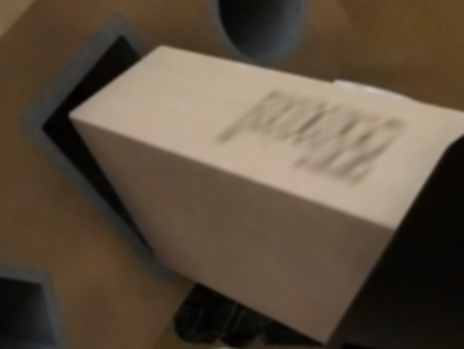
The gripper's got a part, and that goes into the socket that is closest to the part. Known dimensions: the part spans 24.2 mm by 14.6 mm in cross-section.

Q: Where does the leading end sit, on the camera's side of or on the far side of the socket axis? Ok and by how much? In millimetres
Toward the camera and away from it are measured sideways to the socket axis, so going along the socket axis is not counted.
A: 0.5 mm to the far side
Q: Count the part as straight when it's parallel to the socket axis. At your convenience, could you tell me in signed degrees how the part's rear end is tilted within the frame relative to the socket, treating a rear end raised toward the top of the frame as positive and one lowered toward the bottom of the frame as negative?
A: -9°
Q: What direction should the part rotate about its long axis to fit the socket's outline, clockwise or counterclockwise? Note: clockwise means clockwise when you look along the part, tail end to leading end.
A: Counterclockwise
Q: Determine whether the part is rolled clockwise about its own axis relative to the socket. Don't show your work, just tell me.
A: Yes
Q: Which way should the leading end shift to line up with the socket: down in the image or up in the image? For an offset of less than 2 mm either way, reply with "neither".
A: neither
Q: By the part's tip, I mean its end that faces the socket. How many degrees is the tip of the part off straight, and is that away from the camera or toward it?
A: 7°, away from the camera
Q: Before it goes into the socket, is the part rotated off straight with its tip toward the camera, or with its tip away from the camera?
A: It's rotated with its tip away from the camera.
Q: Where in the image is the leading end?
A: [160, 156]
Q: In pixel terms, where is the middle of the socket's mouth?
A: [143, 152]
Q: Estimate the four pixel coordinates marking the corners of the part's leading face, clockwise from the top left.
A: [65, 114], [160, 43], [243, 193], [160, 265]
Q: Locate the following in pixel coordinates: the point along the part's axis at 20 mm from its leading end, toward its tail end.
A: [255, 190]
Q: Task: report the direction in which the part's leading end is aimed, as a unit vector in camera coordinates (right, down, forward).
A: [-0.68, -0.16, 0.71]
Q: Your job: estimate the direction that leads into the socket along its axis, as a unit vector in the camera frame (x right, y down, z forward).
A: [-0.78, -0.01, 0.62]
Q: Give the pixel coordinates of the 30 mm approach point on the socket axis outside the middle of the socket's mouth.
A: [319, 161]
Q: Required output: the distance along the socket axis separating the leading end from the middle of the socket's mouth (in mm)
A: 2.7
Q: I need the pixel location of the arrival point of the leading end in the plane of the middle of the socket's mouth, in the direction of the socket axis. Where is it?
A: [146, 155]
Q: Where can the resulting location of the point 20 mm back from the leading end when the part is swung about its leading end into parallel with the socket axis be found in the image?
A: [275, 162]
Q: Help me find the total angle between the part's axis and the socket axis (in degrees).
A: 12
